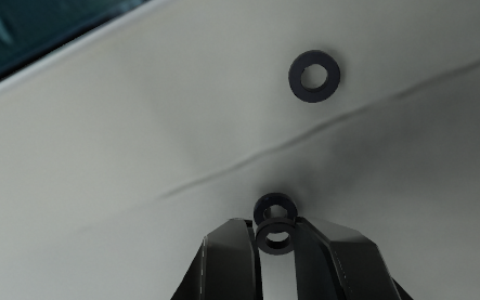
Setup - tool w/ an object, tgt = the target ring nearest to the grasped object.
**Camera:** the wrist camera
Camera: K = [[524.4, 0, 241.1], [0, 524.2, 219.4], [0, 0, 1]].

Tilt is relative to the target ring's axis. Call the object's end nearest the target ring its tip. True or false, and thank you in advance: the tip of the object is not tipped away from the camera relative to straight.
True
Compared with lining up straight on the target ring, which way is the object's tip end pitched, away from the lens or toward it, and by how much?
Toward the lens, 8.8°
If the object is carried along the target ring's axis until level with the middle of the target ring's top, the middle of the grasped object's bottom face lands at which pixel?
(276, 223)
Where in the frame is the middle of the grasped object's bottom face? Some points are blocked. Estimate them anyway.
(277, 232)
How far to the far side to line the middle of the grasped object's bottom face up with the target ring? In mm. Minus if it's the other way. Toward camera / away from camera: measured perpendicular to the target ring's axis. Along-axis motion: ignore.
-2.1
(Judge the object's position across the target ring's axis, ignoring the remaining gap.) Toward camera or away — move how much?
2.1 mm toward the camera.
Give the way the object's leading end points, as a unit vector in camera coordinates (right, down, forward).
[-0.01, -0.66, 0.75]
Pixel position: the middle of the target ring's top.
(275, 215)
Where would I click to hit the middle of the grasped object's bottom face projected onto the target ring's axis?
(276, 224)
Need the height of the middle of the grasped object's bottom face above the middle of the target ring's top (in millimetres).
3.5
